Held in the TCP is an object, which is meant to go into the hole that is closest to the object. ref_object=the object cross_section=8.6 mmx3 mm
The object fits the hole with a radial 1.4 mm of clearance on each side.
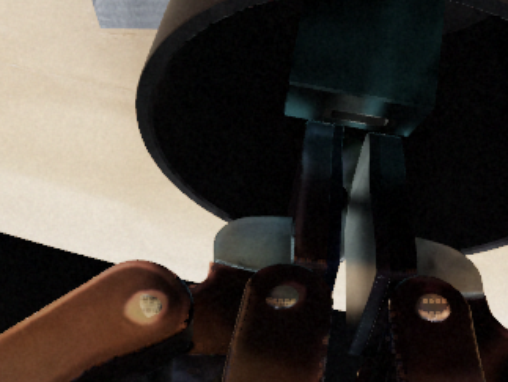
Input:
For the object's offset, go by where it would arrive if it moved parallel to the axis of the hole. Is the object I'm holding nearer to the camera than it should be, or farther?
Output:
It's farther than it should be.
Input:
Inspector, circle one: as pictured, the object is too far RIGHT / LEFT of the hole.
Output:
Left
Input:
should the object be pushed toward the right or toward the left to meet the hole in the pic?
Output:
toward the right
